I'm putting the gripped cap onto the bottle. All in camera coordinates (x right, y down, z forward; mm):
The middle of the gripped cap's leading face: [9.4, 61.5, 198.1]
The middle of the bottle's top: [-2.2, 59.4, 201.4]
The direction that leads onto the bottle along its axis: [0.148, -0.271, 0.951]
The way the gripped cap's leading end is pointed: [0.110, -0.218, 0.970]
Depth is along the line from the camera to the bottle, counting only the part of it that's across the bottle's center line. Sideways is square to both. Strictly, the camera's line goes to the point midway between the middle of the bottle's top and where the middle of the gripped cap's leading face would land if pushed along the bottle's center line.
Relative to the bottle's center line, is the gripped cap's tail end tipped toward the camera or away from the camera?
Toward

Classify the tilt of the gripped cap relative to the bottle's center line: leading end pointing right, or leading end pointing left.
Left

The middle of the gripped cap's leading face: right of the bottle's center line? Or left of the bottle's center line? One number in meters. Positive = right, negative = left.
0.0120
